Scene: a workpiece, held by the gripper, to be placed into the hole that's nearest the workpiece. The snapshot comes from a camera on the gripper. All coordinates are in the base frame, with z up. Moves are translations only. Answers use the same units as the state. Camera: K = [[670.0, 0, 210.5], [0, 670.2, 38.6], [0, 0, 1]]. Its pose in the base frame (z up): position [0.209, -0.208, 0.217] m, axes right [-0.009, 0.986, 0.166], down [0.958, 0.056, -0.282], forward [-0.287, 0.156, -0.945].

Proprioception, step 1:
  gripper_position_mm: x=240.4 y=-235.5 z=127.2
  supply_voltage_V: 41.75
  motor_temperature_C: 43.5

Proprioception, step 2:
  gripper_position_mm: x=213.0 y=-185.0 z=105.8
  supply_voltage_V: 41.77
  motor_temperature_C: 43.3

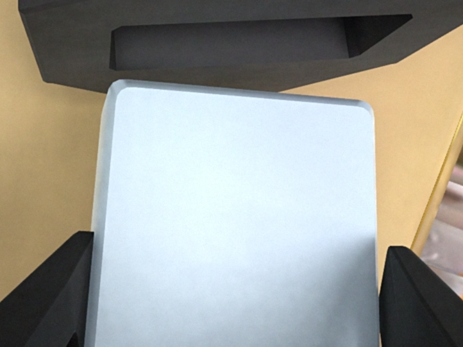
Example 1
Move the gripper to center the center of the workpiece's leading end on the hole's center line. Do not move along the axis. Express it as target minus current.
x=-0.4 y=4.2 z=2.4
